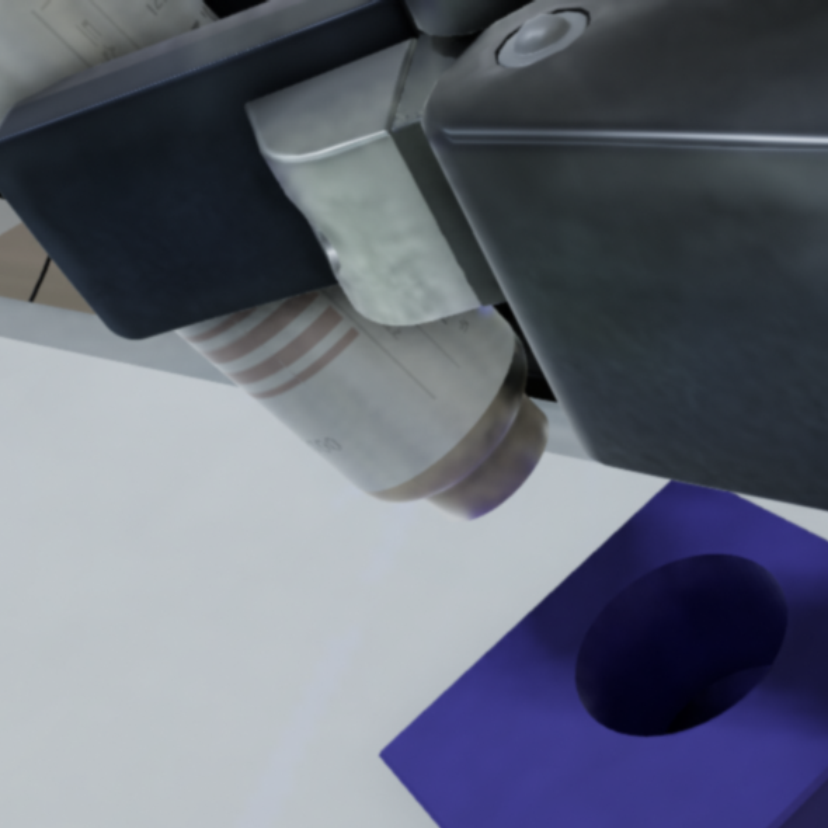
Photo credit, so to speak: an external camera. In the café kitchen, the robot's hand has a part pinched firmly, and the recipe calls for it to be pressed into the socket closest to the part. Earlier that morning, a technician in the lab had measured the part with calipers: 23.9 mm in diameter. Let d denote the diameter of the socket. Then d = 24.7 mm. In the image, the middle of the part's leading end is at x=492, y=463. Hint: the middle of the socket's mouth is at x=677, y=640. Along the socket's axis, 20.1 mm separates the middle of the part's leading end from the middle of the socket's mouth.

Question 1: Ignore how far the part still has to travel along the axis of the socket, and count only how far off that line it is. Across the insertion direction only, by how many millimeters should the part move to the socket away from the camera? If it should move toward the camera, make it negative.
-18.7 mm

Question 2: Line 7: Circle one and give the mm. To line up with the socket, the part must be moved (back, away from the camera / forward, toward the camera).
Forward, toward the camera, 18.7 mm

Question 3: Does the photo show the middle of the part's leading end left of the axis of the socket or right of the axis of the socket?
left
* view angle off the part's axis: 61°
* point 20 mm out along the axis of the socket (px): x=593, y=516
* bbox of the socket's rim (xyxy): [575, 554, 787, 736]
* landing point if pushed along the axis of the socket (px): x=575, y=580
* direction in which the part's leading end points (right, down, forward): [0.64, 0.58, 0.51]

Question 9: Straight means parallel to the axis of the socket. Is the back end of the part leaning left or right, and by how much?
Left, 9°

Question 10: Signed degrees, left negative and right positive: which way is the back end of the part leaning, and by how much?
-9°
